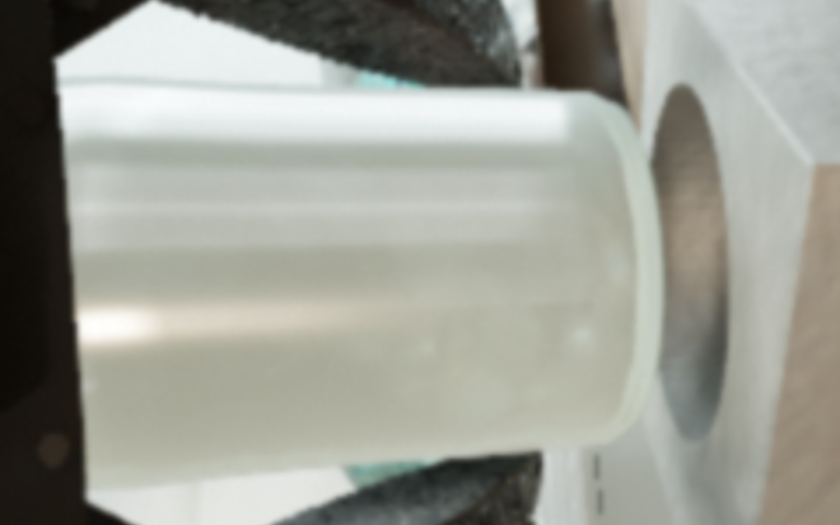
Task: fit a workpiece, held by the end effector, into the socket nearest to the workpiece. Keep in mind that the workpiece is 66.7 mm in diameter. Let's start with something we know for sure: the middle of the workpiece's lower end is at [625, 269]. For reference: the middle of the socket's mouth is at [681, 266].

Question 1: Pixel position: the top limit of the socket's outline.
[674, 84]
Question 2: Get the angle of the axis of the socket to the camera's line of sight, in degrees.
77°
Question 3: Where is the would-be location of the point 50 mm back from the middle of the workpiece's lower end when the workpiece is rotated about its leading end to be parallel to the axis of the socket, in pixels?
[340, 278]
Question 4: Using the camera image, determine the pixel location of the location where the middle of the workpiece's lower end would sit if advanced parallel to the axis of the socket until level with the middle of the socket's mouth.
[670, 267]
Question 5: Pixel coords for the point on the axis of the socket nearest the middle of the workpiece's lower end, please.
[635, 267]
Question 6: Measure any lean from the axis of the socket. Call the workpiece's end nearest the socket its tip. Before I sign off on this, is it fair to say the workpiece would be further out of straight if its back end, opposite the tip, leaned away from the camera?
No
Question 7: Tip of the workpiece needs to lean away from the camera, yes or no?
No
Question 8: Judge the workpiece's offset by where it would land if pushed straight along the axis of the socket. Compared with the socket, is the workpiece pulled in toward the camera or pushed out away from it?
Pushed out
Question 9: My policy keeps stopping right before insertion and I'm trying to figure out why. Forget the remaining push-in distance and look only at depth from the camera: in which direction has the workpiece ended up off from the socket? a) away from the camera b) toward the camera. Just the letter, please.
a
